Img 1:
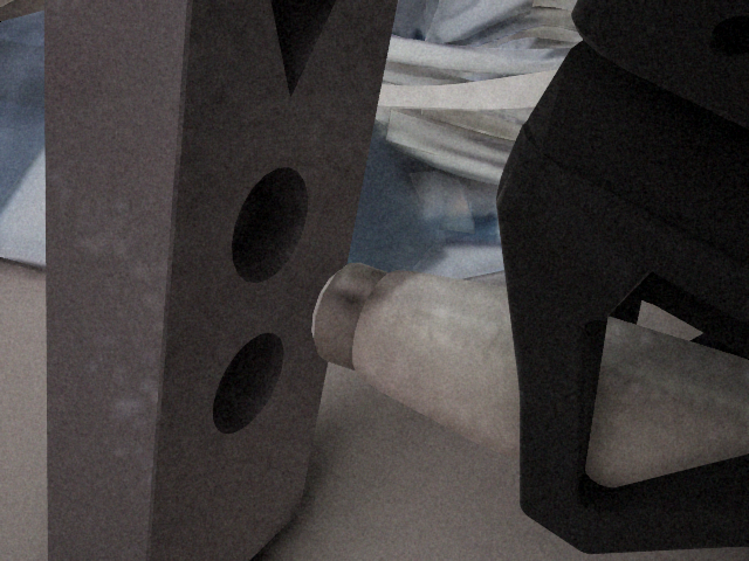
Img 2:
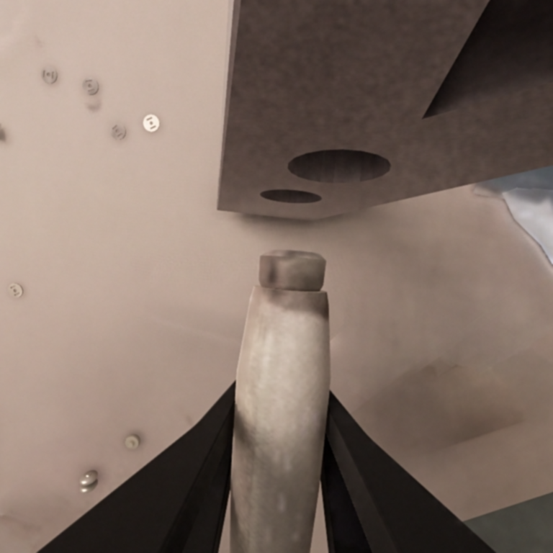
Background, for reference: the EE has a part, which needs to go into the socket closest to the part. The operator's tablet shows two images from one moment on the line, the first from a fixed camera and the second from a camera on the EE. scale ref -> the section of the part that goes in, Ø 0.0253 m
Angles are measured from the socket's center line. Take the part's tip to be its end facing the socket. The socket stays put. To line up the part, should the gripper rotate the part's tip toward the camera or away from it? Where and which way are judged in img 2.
Rotate the tip 6° toward the camera.
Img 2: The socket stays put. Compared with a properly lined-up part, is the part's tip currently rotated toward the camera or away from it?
The tip is rotated 6° away from the camera.
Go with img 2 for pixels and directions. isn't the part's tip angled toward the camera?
no
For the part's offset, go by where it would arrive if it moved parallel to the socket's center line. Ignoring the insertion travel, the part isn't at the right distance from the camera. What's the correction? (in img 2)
Bring it closer to the camera.
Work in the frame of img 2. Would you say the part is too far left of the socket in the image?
Yes
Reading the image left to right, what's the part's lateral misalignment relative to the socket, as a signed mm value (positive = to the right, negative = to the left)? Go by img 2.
-11.3 mm
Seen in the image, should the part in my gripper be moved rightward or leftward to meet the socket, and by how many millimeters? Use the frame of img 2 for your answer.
Rightward, 11.3 mm
